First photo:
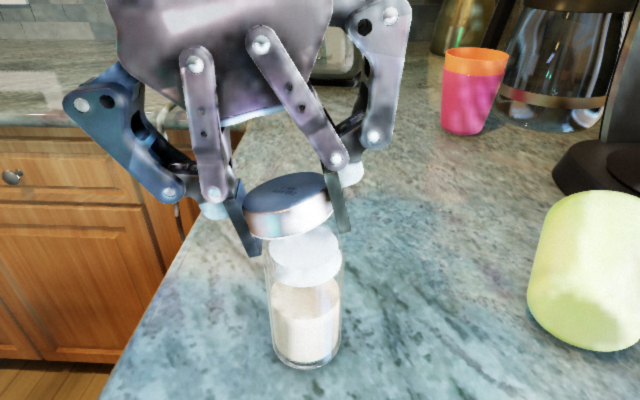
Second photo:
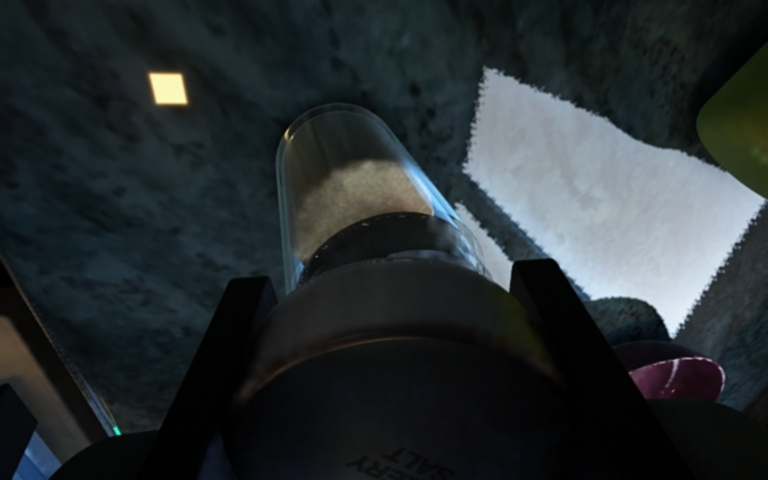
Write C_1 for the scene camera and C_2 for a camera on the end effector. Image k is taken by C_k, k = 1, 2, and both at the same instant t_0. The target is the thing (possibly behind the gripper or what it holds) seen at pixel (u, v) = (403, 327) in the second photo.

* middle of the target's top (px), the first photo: [303, 243]
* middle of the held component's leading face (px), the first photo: [291, 215]
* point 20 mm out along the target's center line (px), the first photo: [302, 212]
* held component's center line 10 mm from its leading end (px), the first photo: [286, 198]
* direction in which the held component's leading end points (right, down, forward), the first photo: [0.23, 0.87, 0.43]
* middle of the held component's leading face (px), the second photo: [395, 378]
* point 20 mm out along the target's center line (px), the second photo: [440, 420]
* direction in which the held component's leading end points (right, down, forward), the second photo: [-0.02, -0.47, 0.88]
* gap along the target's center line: 14.4 mm
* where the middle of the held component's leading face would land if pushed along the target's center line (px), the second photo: [374, 314]
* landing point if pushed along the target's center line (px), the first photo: [292, 236]
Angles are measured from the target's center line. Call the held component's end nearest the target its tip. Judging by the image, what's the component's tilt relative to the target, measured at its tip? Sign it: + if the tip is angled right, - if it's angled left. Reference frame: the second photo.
11°
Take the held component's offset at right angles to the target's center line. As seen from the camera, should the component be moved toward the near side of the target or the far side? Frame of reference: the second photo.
far
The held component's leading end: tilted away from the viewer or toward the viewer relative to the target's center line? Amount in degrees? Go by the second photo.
away, 11 deg
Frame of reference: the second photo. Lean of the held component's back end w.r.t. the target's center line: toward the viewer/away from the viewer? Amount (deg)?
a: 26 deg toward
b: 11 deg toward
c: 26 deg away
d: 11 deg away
b
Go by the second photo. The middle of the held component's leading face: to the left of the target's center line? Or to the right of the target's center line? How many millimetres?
left, 4.5 mm
